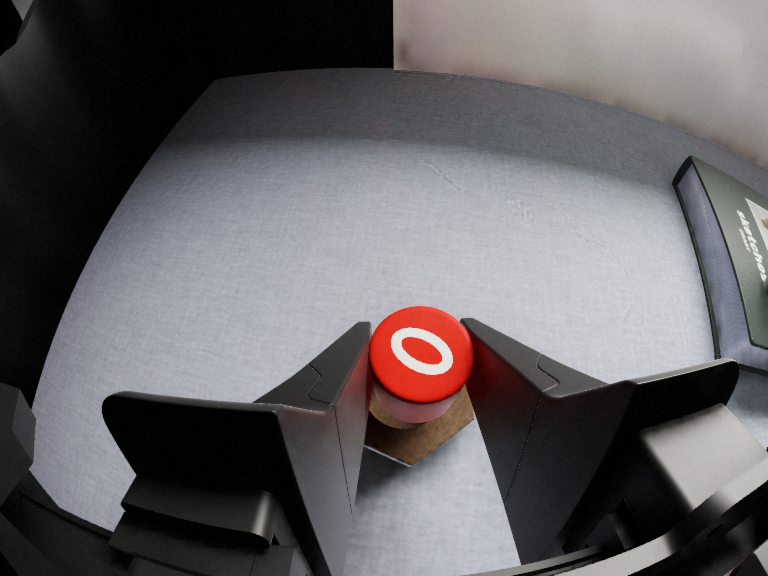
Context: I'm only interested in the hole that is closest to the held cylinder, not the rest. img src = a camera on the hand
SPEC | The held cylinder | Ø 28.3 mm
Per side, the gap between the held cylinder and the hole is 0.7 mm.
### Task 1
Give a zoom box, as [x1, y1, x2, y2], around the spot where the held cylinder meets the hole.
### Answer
[340, 330, 500, 490]
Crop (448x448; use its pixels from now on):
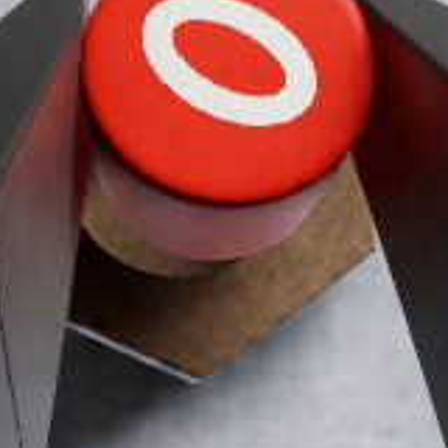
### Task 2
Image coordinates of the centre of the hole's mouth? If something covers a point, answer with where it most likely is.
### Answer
[179, 166]
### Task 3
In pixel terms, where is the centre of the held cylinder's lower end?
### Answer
[212, 148]
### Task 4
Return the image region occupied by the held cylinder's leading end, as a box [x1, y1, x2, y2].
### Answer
[94, 40, 327, 262]
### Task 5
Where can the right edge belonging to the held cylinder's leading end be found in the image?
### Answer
[328, 144]
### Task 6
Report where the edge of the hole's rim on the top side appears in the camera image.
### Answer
[177, 61]
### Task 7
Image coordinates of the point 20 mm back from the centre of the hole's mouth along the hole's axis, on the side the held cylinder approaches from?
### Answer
[184, 124]
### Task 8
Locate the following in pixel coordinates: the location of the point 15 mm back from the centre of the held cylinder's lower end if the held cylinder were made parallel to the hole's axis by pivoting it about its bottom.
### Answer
[220, 112]
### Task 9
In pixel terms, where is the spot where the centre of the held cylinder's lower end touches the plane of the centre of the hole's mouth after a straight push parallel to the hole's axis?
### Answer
[207, 169]
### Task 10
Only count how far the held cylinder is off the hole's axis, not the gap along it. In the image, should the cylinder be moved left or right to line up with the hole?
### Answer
Left
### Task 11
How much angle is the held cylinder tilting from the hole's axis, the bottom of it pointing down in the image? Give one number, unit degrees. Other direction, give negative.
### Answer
2
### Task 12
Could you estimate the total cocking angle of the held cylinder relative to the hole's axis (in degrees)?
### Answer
2
